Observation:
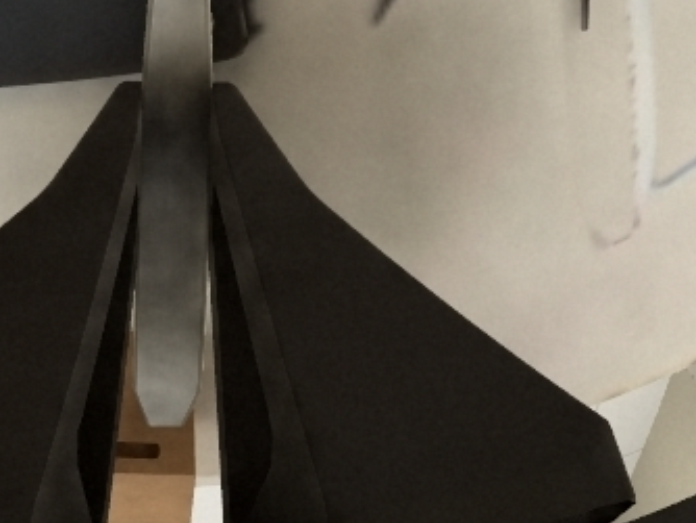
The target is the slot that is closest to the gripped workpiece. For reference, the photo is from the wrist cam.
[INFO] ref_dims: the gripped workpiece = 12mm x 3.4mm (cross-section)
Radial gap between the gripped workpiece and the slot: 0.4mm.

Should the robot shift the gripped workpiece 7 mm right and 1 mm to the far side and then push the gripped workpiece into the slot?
No. That move goes the wrong way. Tilt the gripped workpiece's back end 4° to the near side, pivoting on its leading end. Shift the gripped workpiece 7 mm left and 1 mm to the far side. Then guide it straight in.
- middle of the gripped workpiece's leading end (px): [165, 422]
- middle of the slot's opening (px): [125, 449]
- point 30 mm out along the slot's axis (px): [126, 356]
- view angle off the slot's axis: 35°
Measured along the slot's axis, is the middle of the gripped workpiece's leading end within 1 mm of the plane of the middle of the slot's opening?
no
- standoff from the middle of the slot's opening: 11 mm
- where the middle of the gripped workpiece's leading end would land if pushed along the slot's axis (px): [164, 452]
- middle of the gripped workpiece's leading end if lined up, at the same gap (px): [125, 419]
